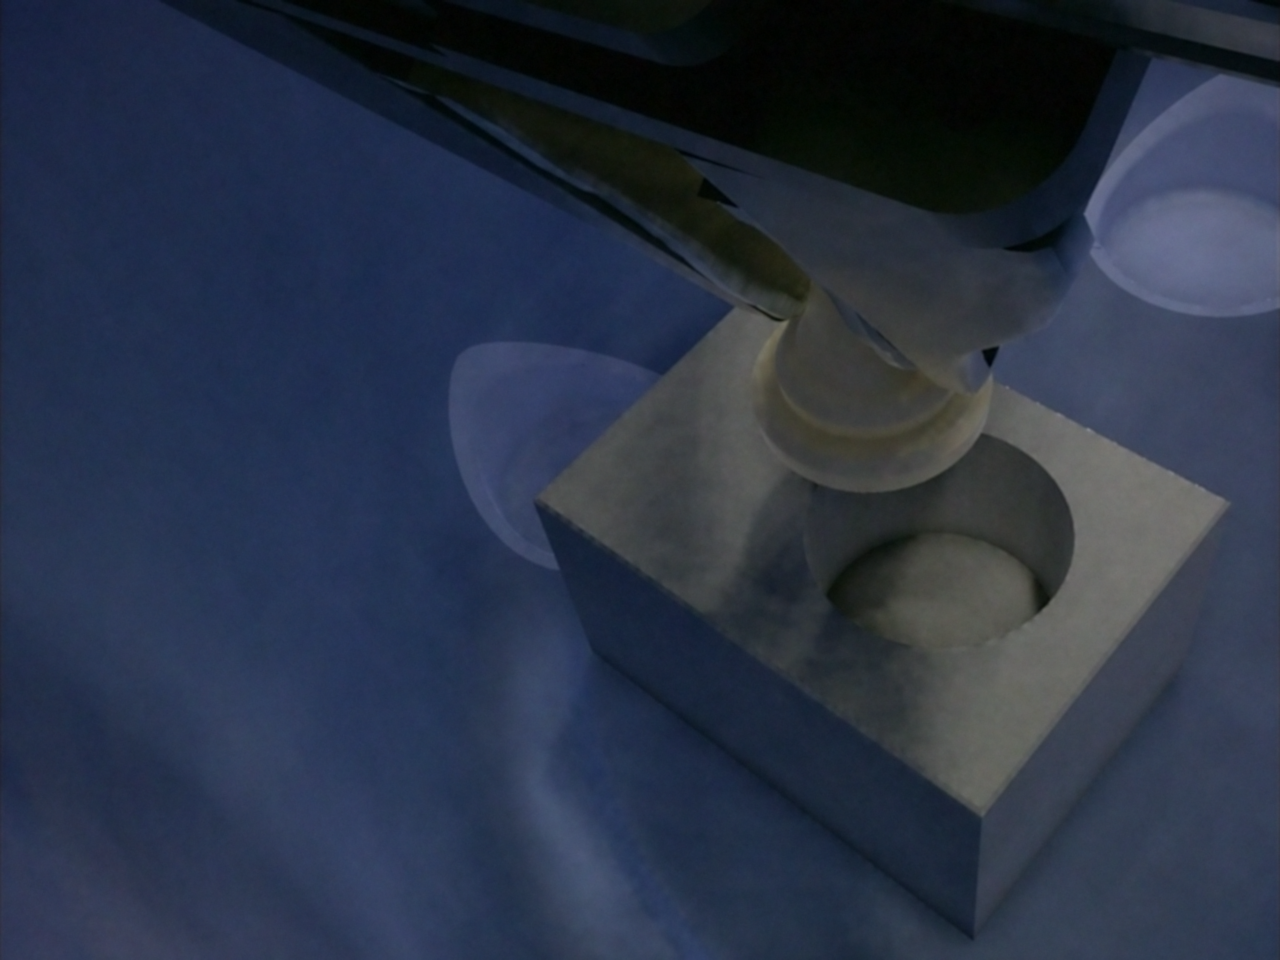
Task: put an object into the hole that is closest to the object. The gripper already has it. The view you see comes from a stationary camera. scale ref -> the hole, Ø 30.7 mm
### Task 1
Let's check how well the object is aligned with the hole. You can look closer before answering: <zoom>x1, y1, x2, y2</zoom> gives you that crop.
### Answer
<zoom>500, 200, 1090, 790</zoom>
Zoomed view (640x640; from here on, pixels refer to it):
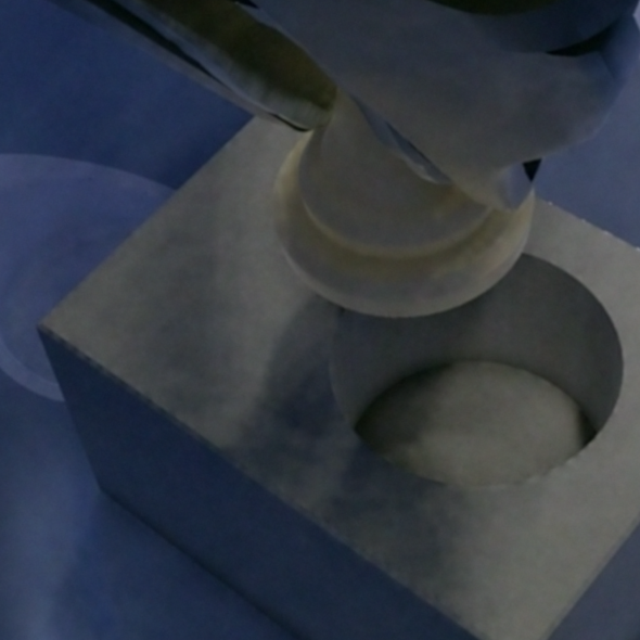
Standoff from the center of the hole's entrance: 15.9 mm
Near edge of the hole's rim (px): (479, 485)
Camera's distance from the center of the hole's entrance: 16.6 cm
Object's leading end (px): (402, 215)
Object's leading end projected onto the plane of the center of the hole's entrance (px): (407, 305)
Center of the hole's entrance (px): (473, 359)
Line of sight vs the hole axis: 34 degrees
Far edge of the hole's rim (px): (468, 245)
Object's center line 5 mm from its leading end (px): (400, 183)

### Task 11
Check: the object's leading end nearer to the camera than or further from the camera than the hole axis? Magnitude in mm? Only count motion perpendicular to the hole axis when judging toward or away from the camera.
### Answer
7.2 mm further

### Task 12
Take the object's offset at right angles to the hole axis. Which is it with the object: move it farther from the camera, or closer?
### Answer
Move it closer to the camera, 7.2 mm.
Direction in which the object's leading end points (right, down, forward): [0.17, 0.57, 0.80]
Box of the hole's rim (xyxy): [329, 245, 623, 485]
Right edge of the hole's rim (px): (623, 356)
